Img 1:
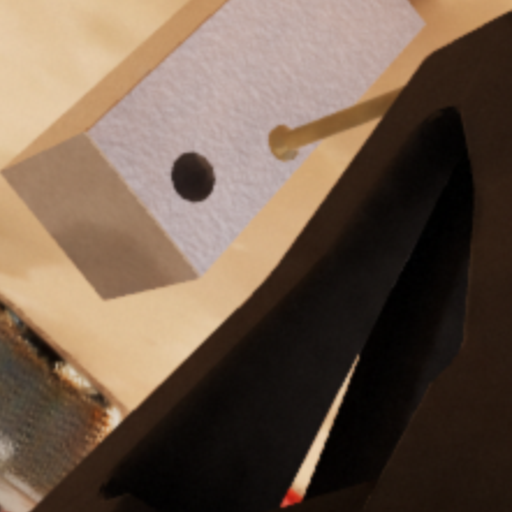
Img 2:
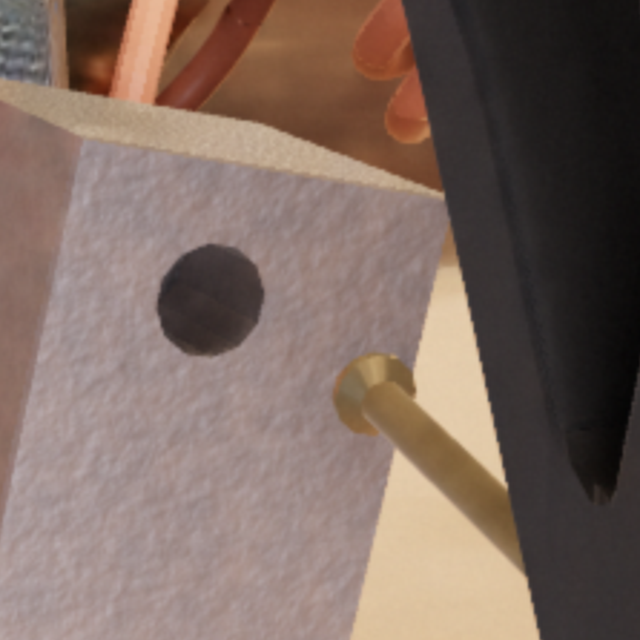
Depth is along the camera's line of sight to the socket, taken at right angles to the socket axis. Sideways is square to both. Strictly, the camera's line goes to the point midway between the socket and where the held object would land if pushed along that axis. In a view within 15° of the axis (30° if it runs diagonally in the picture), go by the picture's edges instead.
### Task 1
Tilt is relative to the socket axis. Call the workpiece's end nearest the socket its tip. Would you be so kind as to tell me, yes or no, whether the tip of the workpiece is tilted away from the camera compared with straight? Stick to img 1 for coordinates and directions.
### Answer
No
